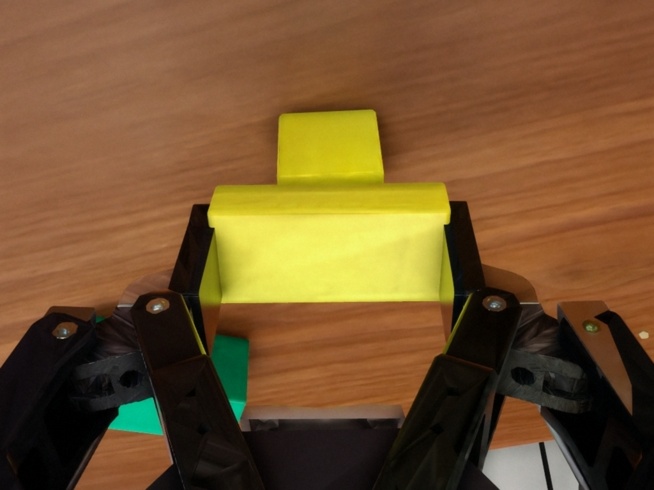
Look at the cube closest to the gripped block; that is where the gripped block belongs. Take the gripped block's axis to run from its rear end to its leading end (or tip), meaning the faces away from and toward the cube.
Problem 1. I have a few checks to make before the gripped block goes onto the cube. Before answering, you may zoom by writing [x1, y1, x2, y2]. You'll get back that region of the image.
[130, 110, 480, 460]
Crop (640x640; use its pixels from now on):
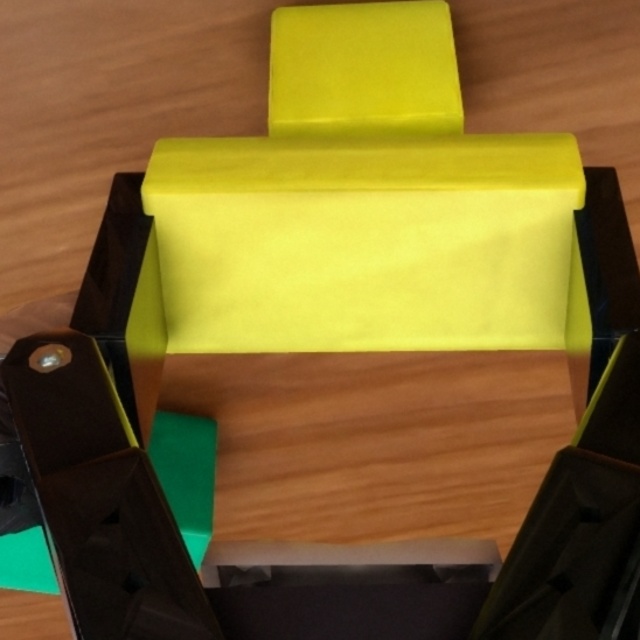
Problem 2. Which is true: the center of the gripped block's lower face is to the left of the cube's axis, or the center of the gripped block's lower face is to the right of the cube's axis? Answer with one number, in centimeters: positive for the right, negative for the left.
-0.02
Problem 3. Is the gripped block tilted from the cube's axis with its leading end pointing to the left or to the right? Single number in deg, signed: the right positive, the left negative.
3
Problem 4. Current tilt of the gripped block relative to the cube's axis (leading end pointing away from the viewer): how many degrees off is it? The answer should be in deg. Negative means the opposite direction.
11
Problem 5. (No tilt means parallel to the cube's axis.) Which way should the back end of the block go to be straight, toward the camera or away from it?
Away from the camera, by 11°.
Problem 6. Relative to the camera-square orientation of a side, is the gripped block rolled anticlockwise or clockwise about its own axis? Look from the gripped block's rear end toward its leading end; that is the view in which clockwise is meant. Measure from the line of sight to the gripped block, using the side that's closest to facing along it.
Anticlockwise
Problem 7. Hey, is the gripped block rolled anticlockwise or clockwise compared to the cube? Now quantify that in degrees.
Clockwise, 1 degree
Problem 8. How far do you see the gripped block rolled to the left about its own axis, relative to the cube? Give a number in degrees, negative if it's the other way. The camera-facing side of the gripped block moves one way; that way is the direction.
-1
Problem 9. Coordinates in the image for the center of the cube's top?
(366, 191)
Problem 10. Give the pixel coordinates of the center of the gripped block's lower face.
(366, 217)
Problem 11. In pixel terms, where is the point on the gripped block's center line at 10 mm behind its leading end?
(365, 254)
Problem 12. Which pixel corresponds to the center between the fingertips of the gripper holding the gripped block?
(367, 205)
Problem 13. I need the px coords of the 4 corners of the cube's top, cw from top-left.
(261, 120), (464, 111), (460, 255), (276, 264)
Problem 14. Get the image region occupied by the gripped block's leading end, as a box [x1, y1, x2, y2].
[155, 129, 575, 299]
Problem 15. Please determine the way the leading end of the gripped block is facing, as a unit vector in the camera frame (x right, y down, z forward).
[0.02, -0.54, 0.84]
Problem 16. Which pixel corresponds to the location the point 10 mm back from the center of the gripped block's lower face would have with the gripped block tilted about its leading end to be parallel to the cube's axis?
(369, 264)
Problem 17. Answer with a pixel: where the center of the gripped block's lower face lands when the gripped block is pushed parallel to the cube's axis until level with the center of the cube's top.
(365, 191)
